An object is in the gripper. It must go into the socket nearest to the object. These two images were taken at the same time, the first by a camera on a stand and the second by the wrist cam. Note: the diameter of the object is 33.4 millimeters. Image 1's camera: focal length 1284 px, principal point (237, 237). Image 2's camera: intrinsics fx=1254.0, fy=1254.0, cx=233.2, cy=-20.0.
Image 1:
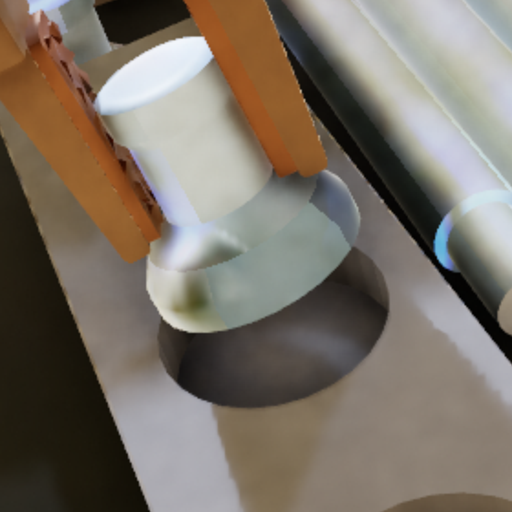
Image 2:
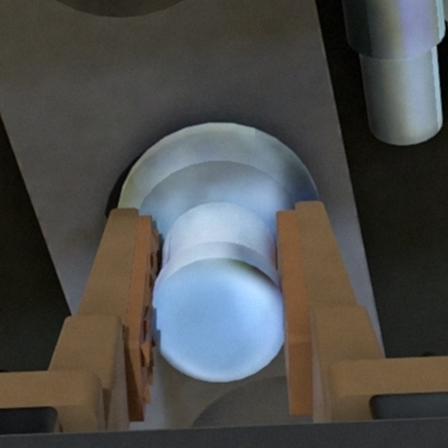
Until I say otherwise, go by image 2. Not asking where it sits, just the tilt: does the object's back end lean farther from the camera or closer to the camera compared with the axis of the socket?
Closer
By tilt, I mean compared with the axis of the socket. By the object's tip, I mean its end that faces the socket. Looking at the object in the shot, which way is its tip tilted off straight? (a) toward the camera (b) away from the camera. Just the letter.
b
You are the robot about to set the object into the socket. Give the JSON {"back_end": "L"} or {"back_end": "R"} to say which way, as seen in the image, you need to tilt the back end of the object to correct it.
{"back_end": "R"}
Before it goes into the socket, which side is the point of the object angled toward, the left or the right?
It's angled toward the right.
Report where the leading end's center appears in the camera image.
(219, 218)
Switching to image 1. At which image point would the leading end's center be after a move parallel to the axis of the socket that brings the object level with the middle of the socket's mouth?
(269, 293)
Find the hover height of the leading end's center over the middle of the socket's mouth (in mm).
7.7
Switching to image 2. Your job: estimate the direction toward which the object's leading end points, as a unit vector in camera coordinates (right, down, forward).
[-0.01, -0.25, 0.97]
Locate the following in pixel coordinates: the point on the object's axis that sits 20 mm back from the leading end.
(219, 276)
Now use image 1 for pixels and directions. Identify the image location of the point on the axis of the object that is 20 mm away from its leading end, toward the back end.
(197, 150)
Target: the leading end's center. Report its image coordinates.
(257, 258)
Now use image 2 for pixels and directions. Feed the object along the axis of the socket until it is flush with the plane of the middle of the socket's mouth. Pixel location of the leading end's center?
(211, 190)
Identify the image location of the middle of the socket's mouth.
(208, 213)
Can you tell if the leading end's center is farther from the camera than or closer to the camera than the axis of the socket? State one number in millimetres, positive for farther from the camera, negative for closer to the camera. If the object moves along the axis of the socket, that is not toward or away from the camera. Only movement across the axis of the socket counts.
-4.6
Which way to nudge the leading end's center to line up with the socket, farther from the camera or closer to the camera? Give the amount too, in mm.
4.6 mm farther
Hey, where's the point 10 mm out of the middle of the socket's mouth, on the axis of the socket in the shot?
(219, 250)
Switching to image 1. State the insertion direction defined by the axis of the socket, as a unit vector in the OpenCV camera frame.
[0.25, 0.72, 0.64]
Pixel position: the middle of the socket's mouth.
(271, 315)
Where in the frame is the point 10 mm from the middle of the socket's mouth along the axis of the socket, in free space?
(255, 268)
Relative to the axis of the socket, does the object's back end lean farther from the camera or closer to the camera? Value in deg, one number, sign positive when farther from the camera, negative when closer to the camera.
13.1
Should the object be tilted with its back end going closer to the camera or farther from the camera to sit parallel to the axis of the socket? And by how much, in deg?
13.1° closer
